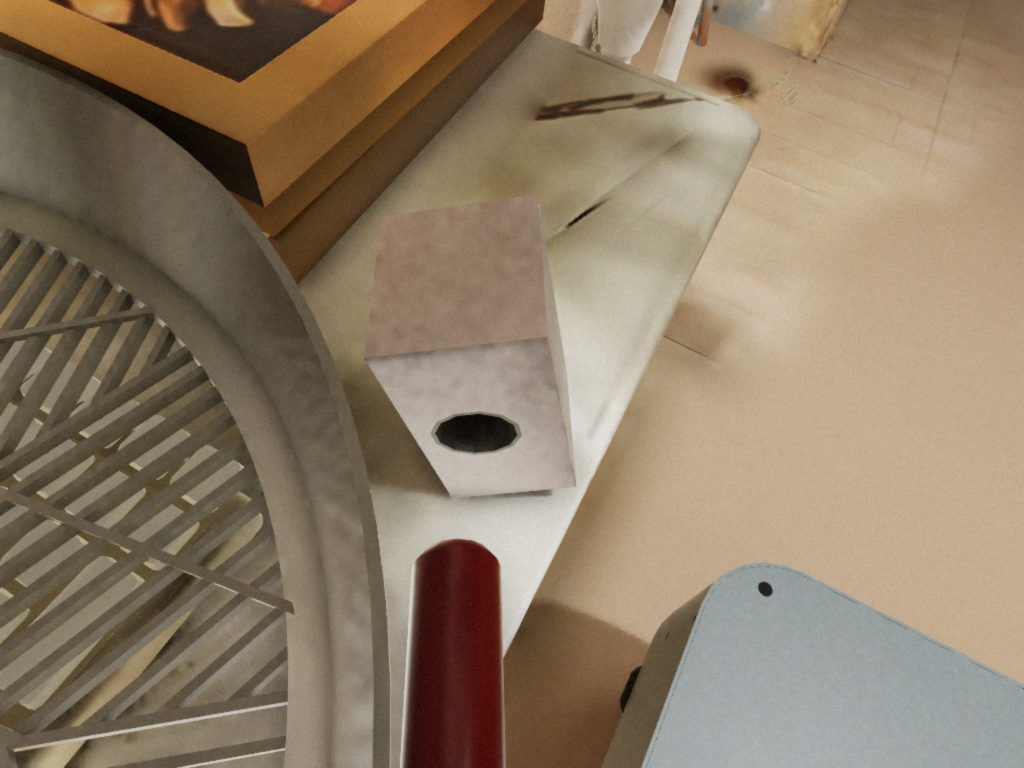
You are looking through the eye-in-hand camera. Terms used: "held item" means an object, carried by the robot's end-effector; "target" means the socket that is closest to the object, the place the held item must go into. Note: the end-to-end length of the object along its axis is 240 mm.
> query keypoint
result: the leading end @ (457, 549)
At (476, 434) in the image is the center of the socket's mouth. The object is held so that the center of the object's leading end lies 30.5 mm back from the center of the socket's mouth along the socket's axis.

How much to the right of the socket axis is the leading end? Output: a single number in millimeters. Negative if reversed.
-4
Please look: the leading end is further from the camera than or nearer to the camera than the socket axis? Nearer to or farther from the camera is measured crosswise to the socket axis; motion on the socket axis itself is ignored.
further
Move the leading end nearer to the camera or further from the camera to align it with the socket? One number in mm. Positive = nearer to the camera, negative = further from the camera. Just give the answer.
2
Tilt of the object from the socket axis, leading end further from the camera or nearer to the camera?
further
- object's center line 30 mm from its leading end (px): (454, 686)
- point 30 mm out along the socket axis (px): (475, 545)
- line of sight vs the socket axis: 61.9°
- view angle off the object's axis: 69.1°
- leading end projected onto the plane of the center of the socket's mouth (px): (459, 436)
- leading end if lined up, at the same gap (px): (475, 547)
